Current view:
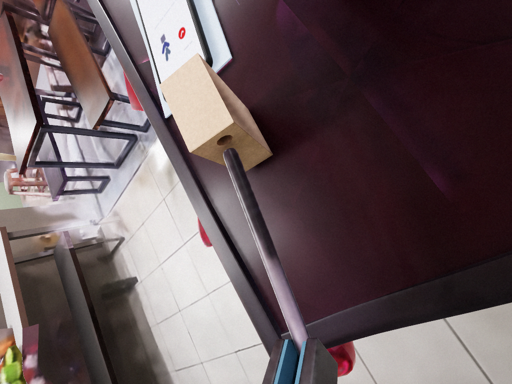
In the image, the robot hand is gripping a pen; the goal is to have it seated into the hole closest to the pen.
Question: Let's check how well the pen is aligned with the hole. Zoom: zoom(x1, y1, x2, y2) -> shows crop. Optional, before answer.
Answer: zoom(190, 120, 290, 220)
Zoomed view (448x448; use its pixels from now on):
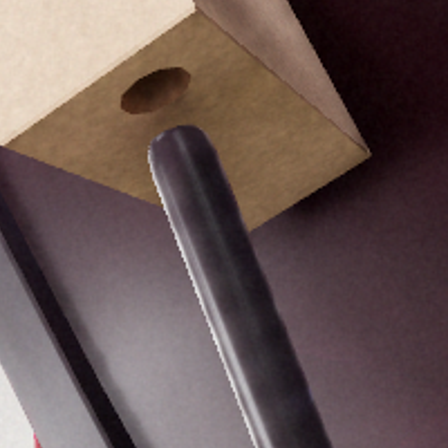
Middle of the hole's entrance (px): (155, 91)
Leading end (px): (174, 137)
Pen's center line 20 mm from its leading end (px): (228, 277)
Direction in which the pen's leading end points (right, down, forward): [-0.36, -0.92, 0.16]
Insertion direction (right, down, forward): [-0.44, -0.87, 0.22]
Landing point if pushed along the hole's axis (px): (157, 103)
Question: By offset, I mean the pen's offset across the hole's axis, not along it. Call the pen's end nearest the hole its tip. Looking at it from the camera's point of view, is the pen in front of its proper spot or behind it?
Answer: behind
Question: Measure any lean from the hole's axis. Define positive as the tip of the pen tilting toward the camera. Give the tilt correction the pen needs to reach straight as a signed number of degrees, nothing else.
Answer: -4
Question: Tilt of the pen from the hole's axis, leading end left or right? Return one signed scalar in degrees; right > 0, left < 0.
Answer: 5
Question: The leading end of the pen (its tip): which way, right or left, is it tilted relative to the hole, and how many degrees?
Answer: Right, 5°
